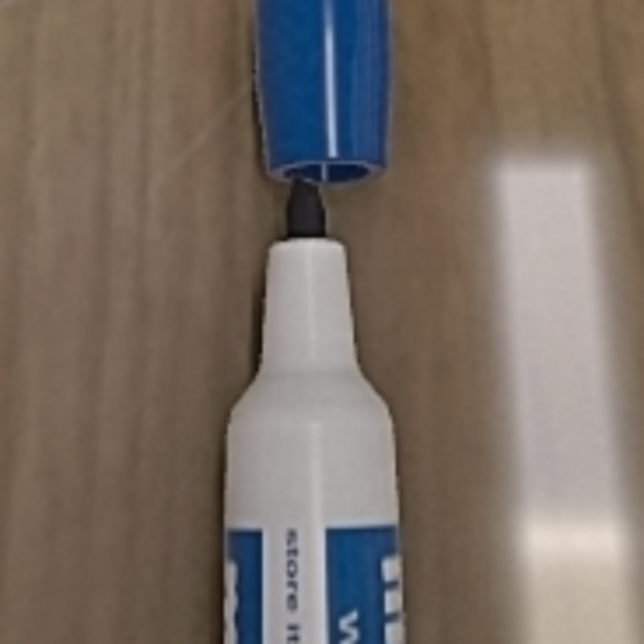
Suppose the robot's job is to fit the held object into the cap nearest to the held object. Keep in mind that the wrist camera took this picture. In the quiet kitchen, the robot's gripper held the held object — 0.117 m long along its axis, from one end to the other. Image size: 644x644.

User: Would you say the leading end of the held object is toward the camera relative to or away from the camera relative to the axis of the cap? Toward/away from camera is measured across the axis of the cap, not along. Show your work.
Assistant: Leading end at (300, 170), cap at (327, 173)
Gap along the axis ≈ 0.8 mm
Pushed straight in, it lands at (300, 163)
Its miss has a component of 10.3 px toward the camera
Scale that way ≈ 1.79 px/mm
Offset = 10.3 / 1.79 = 5.8 mm
So: Toward
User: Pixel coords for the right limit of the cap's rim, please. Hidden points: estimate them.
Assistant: (370, 172)
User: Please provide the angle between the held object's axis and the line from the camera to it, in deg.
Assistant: 78
